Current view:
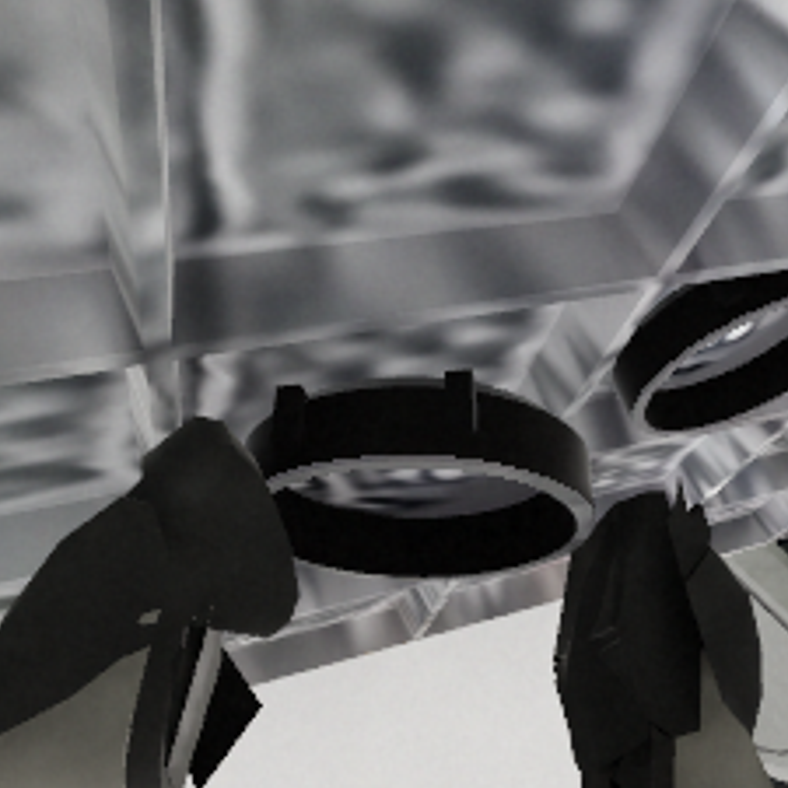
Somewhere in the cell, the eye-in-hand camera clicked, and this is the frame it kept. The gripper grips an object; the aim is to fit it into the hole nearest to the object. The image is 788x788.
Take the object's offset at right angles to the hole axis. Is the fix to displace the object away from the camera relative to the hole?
Yes
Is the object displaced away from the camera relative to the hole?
No
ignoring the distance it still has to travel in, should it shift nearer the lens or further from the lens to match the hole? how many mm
further from the lens, 11 mm
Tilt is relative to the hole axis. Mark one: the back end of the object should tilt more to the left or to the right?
right
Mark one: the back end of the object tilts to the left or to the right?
left
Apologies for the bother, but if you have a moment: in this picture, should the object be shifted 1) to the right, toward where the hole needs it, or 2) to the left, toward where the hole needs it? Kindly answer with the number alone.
2
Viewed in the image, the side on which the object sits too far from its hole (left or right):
Right
